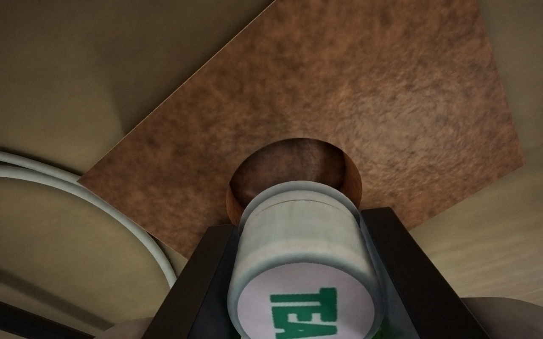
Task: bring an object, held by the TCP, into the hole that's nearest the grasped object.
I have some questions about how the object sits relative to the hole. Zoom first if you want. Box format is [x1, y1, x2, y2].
[150, 49, 440, 339]
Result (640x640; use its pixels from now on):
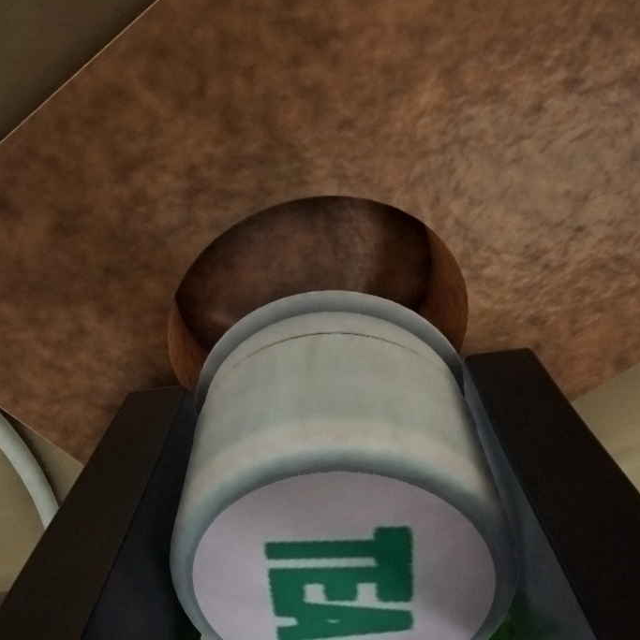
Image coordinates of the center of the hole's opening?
(320, 336)
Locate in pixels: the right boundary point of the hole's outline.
(467, 297)
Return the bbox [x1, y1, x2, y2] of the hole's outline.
[167, 195, 468, 447]
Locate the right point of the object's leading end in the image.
(470, 386)
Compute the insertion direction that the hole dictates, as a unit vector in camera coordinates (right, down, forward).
[-0.09, -0.47, 0.88]
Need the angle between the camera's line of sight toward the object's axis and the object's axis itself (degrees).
37°
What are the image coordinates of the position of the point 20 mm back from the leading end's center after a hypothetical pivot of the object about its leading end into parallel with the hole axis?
(371, 564)
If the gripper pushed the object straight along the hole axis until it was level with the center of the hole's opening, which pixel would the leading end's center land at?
(320, 372)
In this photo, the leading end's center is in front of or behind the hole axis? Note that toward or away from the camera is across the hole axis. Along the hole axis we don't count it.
Behind
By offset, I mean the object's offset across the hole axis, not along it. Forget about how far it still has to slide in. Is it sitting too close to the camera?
No
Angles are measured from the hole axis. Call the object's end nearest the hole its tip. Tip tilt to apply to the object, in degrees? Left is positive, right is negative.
+7°
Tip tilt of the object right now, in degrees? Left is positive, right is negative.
-7°
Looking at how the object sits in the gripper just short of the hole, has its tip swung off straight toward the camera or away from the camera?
Its tip has swung 7° away from the camera.
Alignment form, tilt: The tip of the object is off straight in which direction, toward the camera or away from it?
The tip is off straight by 7° away from the camera.
